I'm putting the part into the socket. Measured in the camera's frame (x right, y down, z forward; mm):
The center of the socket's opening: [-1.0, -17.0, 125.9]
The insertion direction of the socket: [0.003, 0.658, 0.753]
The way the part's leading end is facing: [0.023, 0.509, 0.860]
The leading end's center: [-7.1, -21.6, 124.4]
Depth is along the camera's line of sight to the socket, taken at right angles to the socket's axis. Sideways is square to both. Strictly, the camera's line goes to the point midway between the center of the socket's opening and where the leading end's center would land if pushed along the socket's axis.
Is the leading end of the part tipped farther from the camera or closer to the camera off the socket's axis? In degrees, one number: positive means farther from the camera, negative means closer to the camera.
10

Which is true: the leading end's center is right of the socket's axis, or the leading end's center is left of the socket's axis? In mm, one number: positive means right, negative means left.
-6

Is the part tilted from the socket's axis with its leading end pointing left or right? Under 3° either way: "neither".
neither

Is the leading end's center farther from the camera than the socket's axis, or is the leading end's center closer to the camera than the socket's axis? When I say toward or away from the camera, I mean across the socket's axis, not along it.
farther
